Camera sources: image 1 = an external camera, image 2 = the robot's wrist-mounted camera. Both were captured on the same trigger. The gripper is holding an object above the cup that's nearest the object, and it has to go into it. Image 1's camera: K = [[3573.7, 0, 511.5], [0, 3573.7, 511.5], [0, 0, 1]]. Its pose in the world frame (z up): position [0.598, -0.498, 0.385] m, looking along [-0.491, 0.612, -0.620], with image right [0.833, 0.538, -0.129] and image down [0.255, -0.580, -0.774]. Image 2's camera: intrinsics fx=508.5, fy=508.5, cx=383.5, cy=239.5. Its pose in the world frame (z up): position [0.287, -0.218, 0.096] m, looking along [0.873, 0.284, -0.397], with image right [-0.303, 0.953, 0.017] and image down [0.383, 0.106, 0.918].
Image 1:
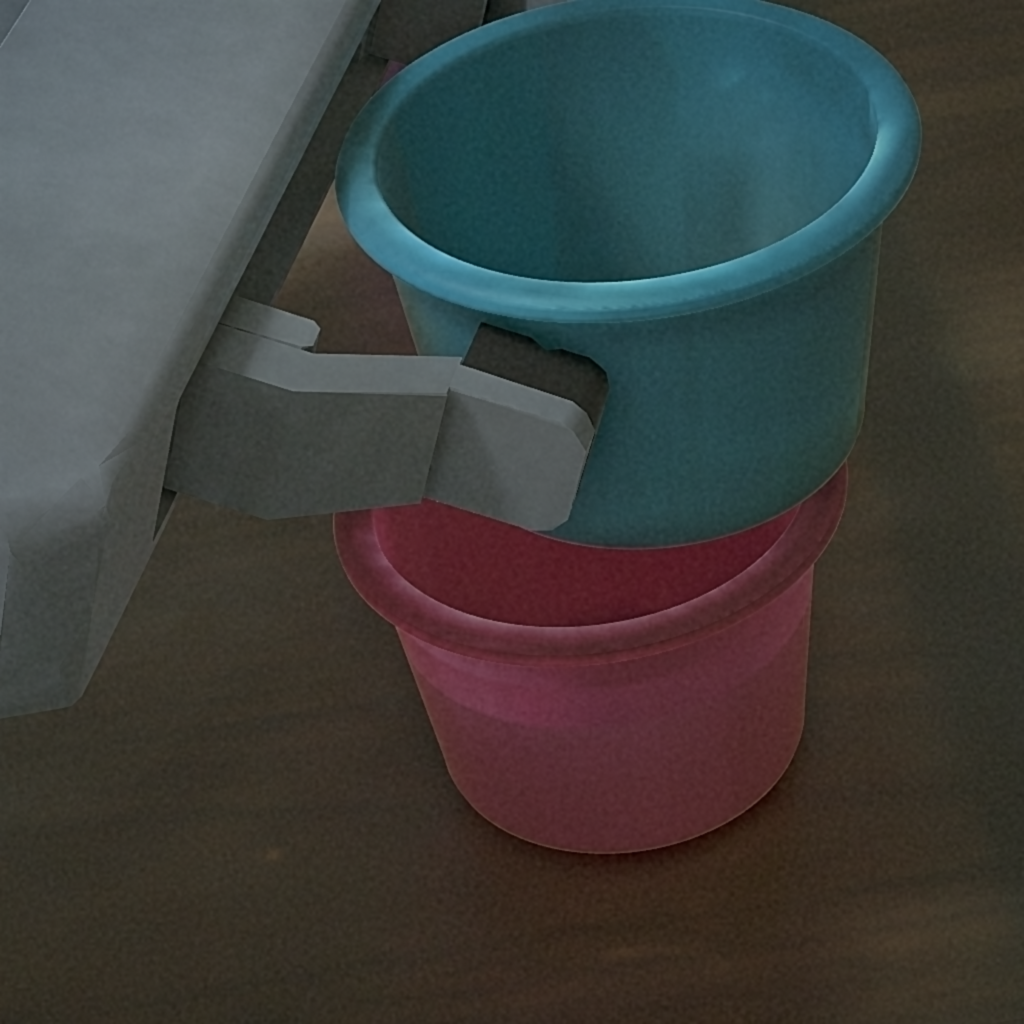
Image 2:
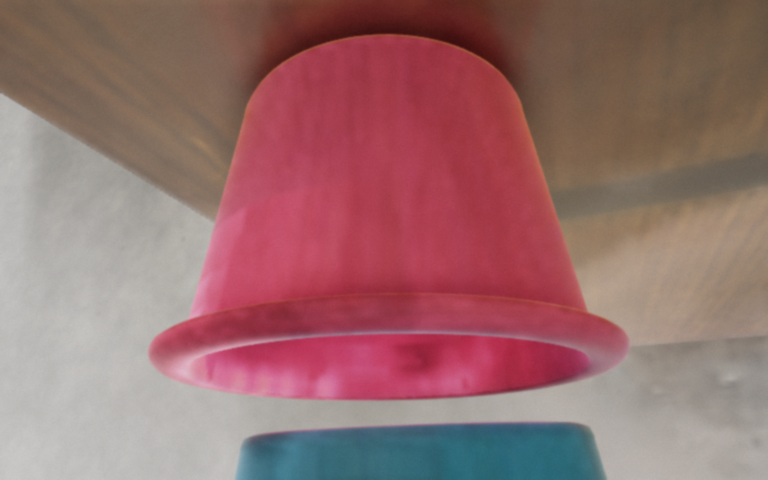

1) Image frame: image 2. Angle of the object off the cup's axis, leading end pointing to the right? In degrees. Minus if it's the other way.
-1
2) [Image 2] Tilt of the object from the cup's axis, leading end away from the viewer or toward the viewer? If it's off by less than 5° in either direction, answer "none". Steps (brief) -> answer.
If it were straight, the object would be seen about 87° from end-on
It's seen about 88° from end-on
Its rear end leans 88 - 87 = 1° away from the viewer, so its leading end points toward the viewer
So: none
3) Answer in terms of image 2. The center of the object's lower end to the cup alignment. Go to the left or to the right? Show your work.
Leading end at (414, 431), cup at (388, 378)
Gap along the axis ≈ 7.5 mm
Pushed straight in, it lands at (412, 385)
Its miss has a component of 23.4 px to the right
Scale that way ≈ 5.99 px/mm
Offset = 23.4 / 5.99 = 3.9 mm
So: left
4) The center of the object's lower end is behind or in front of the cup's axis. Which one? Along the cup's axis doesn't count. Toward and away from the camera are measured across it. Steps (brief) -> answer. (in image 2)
Image 2: leading end at (414, 431), cup at (388, 378)
Image 1: leading end at (655, 422), cup at (587, 480)
Let g be the gap along the axis, d the offset away from image 2's camera, and s the offset to the right in image 2
s ≈ 3.9 mm
In image 2 it looks 8.8 mm out along the axis: 0.99 g + 0.14 d = 8.8
In image 1 it looks 10.3 mm across the axis (right is positive): 0.95 d + 0.3 s = 10.3
Solving: g = 7.5 mm, d = 9.6 mm
So: behind
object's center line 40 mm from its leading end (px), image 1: (629, 174)
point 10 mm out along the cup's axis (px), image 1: (578, 423)
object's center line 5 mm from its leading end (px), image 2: (415, 463)
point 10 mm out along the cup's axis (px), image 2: (390, 446)
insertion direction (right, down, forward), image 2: [-0.02, -0.92, 0.40]
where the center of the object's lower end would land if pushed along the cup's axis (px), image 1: (660, 465)
